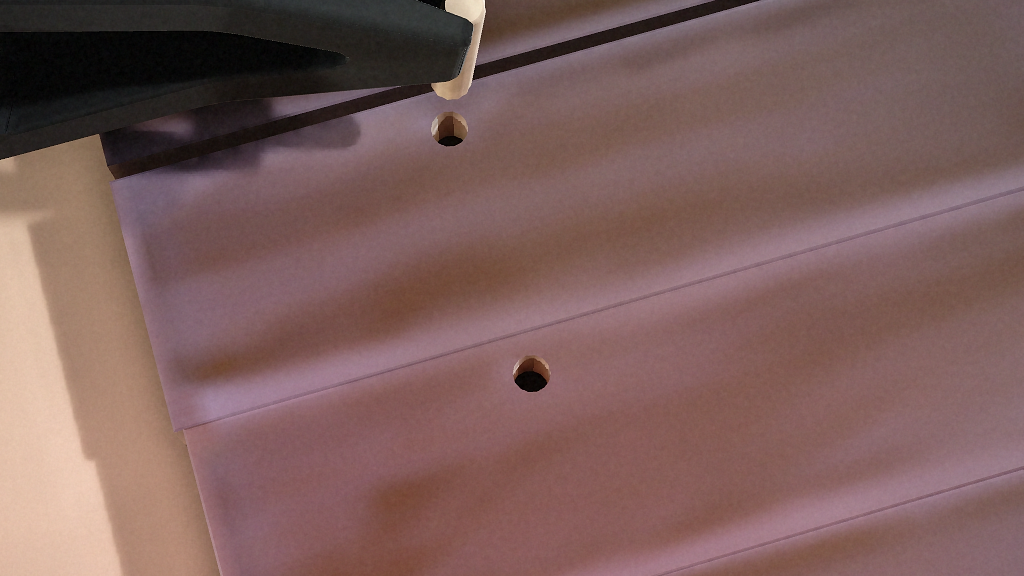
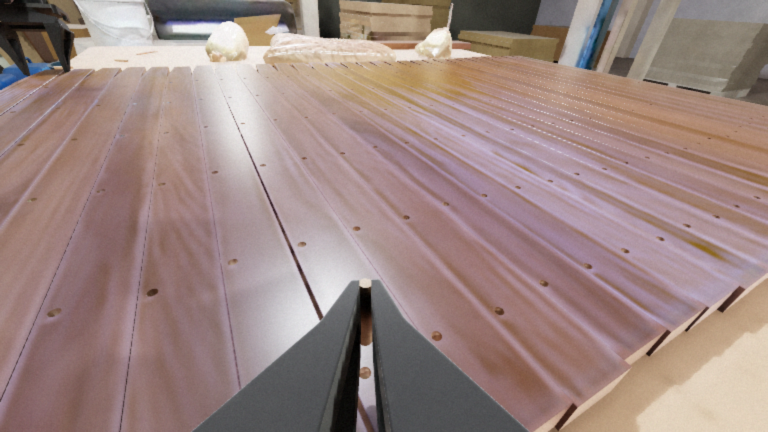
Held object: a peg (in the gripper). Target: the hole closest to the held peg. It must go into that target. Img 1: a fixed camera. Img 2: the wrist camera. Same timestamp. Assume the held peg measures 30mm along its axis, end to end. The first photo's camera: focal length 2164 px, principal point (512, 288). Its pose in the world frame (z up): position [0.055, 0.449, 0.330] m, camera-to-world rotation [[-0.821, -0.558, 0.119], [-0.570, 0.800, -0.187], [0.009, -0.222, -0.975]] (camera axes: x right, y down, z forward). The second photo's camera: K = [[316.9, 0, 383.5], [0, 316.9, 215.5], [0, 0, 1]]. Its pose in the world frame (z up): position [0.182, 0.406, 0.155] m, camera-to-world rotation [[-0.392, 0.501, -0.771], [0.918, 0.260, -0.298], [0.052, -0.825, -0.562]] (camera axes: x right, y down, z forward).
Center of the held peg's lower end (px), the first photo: (450, 82)
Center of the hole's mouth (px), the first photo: (449, 129)
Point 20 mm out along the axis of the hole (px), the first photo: (446, 86)
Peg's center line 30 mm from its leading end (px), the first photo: (463, 5)
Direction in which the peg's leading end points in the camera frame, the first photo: [-0.08, 0.23, 0.97]
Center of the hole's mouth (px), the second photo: (364, 372)
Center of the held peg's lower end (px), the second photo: (365, 340)
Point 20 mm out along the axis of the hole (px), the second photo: (365, 345)
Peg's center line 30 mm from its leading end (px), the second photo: (365, 283)
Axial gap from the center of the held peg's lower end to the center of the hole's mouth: 22 mm
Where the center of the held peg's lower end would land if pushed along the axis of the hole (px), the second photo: (364, 371)
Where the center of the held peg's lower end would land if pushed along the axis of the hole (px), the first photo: (453, 128)
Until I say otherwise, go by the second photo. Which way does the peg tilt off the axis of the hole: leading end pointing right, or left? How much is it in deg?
Right, 1.2°
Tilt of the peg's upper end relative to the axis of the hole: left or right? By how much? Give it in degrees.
Left, 1.2°
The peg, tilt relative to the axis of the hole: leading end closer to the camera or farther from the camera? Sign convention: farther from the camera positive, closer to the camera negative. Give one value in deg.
-4.0
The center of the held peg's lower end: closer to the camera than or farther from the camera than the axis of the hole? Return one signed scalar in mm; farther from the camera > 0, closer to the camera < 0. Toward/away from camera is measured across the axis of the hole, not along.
1
